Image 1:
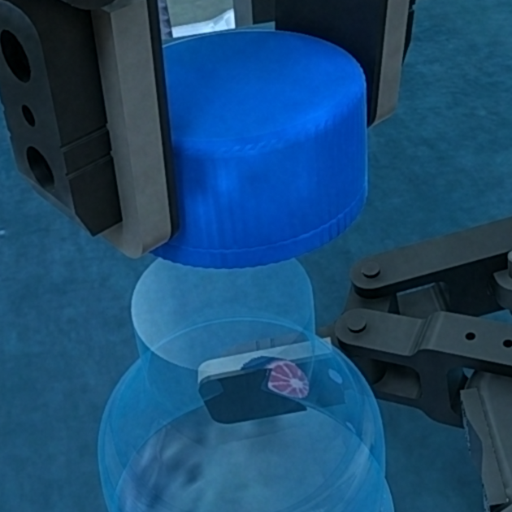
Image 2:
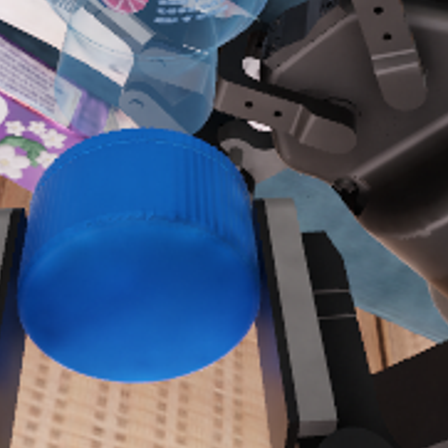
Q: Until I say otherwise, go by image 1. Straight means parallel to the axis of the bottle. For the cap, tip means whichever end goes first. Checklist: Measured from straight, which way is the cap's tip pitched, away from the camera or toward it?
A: The tip is pitched 10.1° toward the camera.

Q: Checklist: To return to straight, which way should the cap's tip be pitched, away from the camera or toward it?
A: The tip should be pitched 10.1° away from the camera.

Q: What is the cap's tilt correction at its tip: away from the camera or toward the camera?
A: The tip needs 10.1° away from the camera.

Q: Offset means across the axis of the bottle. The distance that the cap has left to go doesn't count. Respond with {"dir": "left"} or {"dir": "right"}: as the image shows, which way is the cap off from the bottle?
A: {"dir": "right"}
